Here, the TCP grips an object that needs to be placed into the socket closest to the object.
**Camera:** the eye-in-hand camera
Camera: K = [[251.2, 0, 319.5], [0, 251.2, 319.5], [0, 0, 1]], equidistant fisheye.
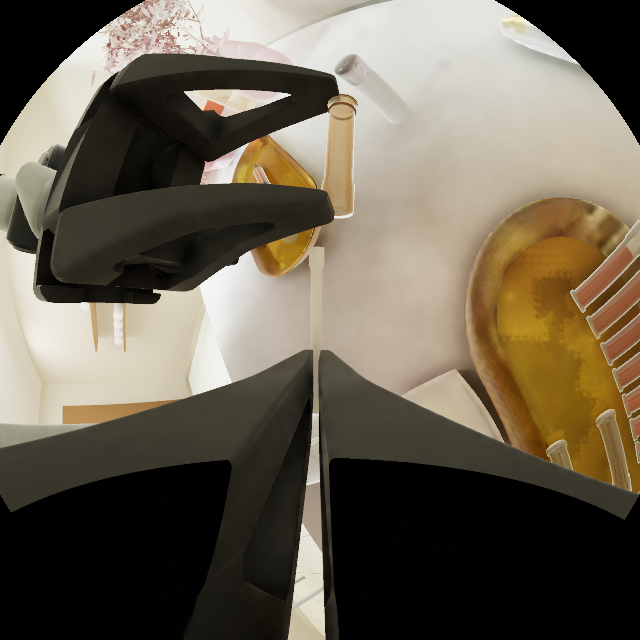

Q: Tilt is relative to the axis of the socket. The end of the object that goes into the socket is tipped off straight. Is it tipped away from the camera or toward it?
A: toward
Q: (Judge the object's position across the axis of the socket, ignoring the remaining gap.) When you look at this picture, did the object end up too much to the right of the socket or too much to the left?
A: left
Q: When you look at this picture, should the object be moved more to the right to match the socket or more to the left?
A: right
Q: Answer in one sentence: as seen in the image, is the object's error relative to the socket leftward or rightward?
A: Its error is leftward.
